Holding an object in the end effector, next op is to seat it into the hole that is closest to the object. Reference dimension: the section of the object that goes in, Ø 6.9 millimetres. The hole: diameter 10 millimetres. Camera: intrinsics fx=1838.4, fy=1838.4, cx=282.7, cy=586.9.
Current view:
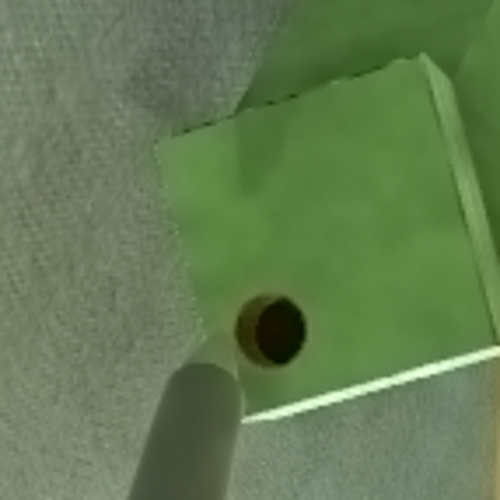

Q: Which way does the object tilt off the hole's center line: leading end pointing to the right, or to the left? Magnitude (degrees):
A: left, 8 deg

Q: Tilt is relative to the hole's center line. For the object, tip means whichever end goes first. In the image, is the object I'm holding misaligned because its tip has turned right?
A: No

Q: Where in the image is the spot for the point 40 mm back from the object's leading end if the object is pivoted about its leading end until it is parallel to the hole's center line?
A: (124, 329)

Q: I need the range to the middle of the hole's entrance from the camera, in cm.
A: 26.1 cm

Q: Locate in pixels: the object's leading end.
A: (220, 336)

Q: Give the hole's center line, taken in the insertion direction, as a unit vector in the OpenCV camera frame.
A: [0.23, -0.11, 0.97]

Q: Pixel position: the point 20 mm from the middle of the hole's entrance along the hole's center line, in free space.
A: (232, 327)

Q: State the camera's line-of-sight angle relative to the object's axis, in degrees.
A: 25 deg

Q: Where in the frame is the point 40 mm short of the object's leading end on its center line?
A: (182, 482)

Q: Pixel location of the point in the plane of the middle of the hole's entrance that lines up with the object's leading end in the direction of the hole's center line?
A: (252, 338)

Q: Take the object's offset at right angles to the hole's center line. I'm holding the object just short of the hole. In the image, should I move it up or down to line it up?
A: up

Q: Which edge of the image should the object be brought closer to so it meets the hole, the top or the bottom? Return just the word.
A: top

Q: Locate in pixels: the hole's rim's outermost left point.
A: (235, 330)

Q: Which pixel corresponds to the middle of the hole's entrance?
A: (270, 330)

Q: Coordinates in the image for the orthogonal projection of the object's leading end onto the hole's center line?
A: (239, 327)

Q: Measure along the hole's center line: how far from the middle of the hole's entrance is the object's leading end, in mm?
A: Hard to tell when looking along the axis: about 9 to 36 mm. A look from the side would help.

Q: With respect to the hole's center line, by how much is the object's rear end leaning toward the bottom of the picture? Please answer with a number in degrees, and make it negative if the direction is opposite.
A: 26

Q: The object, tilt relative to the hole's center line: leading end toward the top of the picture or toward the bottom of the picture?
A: up
